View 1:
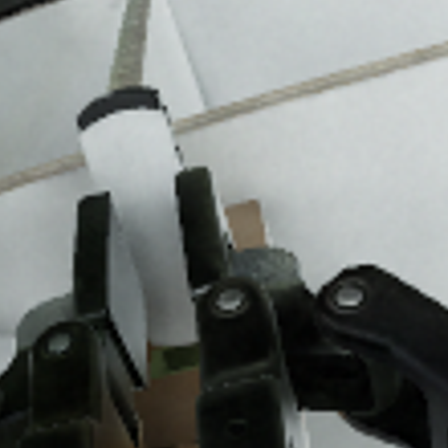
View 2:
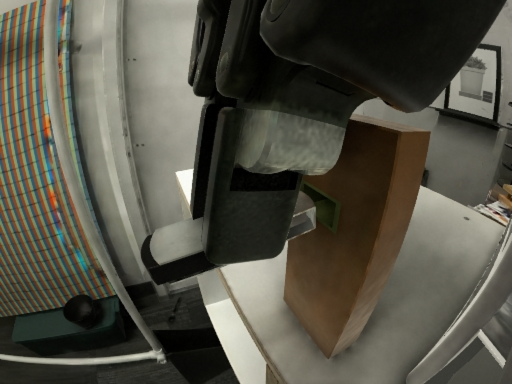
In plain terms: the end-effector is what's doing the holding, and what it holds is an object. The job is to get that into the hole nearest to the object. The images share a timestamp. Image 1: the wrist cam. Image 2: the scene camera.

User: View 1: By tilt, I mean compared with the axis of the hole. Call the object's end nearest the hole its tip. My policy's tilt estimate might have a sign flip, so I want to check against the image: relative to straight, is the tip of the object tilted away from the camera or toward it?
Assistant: The tip is tilted toward the camera.
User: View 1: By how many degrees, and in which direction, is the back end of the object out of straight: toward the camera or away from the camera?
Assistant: 7°, away from the camera
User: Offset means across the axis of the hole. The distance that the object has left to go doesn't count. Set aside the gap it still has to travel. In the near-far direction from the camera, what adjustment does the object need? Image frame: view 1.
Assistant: Move it farther from the camera.
